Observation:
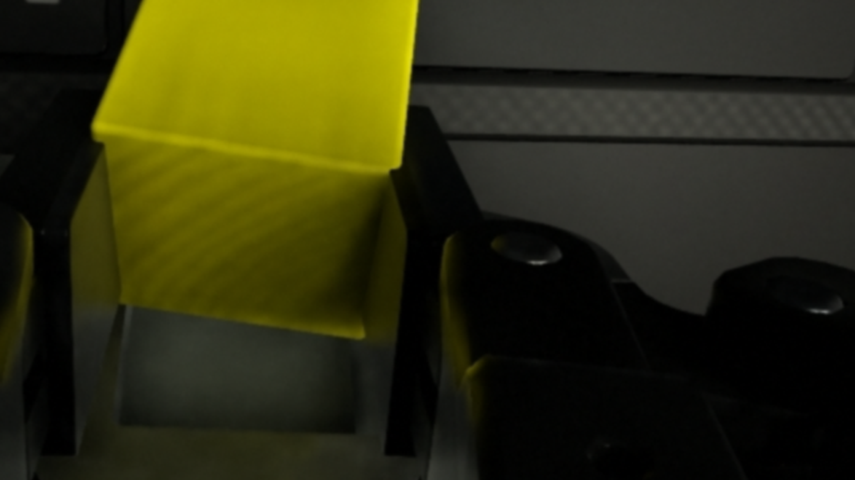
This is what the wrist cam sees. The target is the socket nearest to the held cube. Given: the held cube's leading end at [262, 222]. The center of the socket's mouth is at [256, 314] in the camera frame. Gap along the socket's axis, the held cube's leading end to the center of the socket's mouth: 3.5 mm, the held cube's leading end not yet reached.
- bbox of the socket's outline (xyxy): [110, 209, 392, 435]
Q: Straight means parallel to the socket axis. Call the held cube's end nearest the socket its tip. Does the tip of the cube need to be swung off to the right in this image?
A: No.
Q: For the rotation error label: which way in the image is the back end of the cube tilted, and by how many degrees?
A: Left, 4°
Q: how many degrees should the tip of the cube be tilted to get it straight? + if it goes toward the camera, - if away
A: +5°
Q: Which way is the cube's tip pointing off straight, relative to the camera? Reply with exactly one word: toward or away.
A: away
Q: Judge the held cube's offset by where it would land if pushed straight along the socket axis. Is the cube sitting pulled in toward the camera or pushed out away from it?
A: Pushed out away from the camera, 11.7 mm.
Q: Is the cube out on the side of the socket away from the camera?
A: Yes
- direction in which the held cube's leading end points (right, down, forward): [-0.13, 0.65, 0.75]
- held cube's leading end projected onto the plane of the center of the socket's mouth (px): [258, 241]
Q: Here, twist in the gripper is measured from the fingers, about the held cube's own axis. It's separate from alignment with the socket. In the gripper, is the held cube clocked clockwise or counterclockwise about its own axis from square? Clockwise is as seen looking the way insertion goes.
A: clockwise
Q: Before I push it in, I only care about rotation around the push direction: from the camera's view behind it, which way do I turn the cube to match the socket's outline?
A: Counterclockwise
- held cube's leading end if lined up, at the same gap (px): [259, 295]
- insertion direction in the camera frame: [-0.20, 0.71, 0.68]
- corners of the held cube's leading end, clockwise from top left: [174, 119], [387, 153], [365, 343], [112, 306]
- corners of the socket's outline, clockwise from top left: [138, 209], [369, 227], [392, 435], [110, 425]
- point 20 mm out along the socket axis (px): [278, 194]
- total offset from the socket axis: 11.8 mm
